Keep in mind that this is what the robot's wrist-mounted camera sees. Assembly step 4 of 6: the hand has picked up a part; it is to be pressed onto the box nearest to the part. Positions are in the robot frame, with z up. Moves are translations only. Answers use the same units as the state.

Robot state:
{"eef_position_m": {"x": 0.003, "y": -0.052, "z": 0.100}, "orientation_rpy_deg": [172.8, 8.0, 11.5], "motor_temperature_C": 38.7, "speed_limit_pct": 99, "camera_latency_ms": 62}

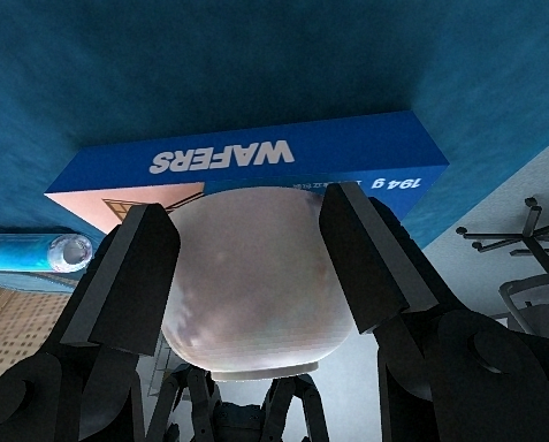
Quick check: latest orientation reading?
[172.8, 8.0, 11.5]
